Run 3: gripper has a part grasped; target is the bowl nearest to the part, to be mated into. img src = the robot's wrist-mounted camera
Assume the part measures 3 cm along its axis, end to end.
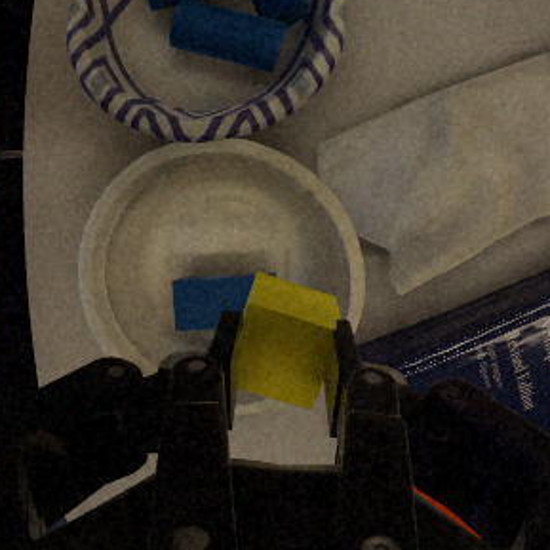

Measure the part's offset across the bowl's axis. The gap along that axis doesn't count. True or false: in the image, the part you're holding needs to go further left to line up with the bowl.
True
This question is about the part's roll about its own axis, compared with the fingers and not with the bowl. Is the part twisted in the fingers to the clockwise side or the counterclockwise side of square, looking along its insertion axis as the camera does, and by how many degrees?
the clockwise side, 15 degrees
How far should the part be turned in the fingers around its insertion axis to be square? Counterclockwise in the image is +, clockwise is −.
15°
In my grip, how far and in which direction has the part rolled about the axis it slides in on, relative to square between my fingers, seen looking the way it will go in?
15° clockwise
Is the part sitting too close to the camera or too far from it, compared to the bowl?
Too close
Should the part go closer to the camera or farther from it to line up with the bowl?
Farther
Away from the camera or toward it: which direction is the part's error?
Toward the camera.
